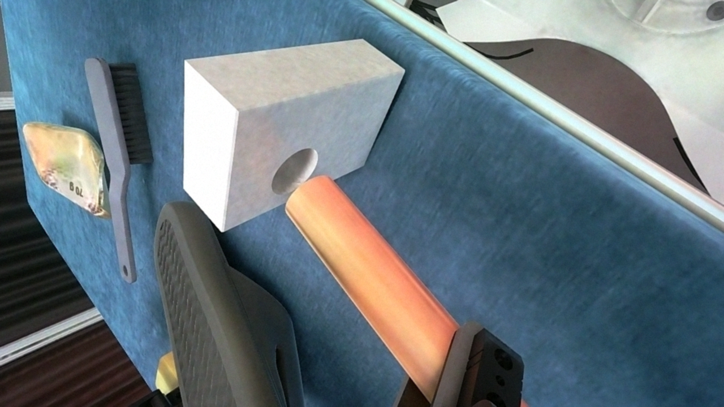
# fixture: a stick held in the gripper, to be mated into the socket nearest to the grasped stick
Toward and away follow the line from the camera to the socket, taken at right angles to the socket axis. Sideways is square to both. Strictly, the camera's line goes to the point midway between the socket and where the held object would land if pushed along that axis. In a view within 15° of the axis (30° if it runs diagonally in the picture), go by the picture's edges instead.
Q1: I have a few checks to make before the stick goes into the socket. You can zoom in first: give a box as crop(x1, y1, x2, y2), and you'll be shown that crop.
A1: crop(240, 90, 490, 340)
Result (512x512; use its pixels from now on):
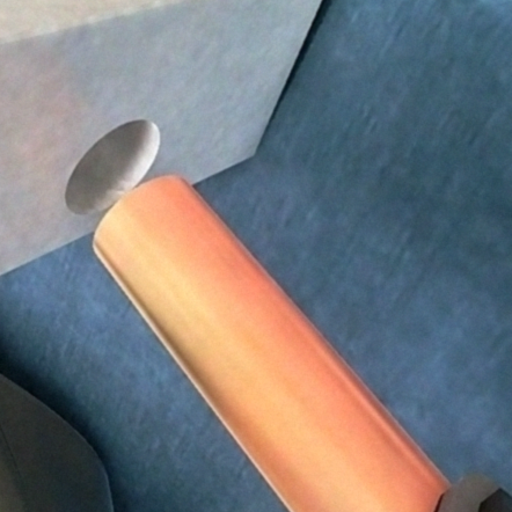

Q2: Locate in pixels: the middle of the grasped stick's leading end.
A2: (141, 216)

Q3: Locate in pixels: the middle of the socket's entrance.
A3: (114, 168)

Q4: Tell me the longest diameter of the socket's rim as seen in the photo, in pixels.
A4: 121 px

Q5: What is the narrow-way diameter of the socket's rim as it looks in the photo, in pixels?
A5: 58 px

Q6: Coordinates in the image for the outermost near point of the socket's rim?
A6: (92, 146)

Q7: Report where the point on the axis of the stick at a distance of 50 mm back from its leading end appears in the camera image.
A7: (291, 401)

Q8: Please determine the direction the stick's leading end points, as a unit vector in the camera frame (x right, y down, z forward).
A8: [-0.61, -0.70, 0.36]

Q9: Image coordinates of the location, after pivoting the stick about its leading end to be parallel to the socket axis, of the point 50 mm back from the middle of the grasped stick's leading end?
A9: (312, 383)

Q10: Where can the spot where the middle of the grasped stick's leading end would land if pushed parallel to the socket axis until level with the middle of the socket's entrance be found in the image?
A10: (107, 183)

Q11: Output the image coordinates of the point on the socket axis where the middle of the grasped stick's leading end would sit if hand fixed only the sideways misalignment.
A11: (148, 201)

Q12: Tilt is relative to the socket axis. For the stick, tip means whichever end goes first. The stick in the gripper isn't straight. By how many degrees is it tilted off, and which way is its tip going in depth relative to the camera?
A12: 2°, tip away from the camera

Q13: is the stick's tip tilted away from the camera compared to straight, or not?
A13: yes

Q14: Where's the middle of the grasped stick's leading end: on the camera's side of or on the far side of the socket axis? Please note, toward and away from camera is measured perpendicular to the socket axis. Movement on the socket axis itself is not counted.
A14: Far side

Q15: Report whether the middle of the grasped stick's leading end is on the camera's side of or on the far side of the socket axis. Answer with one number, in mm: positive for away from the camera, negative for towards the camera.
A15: +2.7

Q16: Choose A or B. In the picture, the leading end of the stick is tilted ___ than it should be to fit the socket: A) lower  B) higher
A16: B

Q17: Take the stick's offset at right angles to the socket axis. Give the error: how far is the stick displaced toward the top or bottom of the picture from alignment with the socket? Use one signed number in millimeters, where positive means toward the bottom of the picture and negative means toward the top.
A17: +3.3 mm

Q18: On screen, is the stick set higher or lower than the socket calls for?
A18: lower
